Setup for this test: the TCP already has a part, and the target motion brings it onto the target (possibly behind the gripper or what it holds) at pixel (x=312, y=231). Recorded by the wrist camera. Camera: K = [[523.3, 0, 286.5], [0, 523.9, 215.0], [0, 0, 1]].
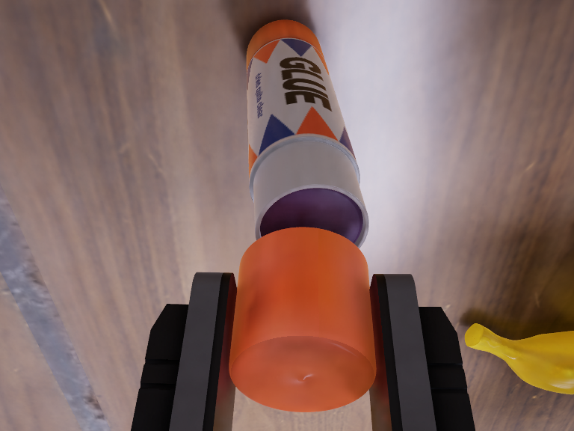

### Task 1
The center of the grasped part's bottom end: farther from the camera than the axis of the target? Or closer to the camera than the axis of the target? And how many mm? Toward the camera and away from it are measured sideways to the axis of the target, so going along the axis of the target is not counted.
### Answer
Farther, 5 mm
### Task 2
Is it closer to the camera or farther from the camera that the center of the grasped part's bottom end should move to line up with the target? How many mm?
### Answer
Closer, 5 mm
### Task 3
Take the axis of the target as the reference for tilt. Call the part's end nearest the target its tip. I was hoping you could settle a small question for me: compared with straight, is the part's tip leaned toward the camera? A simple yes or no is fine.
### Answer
Yes
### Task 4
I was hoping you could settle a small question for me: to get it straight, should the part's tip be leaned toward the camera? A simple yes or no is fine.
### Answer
No
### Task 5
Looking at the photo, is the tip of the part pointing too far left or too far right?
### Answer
It's pointing too far right.
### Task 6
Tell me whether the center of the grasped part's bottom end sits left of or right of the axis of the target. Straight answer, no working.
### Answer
Left
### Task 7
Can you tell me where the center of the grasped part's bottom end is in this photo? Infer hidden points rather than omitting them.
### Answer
[303, 272]
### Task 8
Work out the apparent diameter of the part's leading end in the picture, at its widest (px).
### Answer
129 px
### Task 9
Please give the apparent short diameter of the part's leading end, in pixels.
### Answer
85 px
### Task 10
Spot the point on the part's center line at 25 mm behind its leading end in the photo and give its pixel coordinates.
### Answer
[302, 380]
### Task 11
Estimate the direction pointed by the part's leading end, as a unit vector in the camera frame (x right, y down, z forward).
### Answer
[0.03, -0.68, 0.74]
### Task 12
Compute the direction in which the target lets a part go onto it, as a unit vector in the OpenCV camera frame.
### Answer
[-0.07, -0.63, 0.77]
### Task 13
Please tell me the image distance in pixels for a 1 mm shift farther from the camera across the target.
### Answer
3.5
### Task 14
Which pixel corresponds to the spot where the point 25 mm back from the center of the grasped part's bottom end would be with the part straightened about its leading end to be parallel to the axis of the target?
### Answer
[316, 375]
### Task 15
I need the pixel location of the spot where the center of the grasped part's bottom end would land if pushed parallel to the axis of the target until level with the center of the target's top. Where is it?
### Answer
[300, 249]
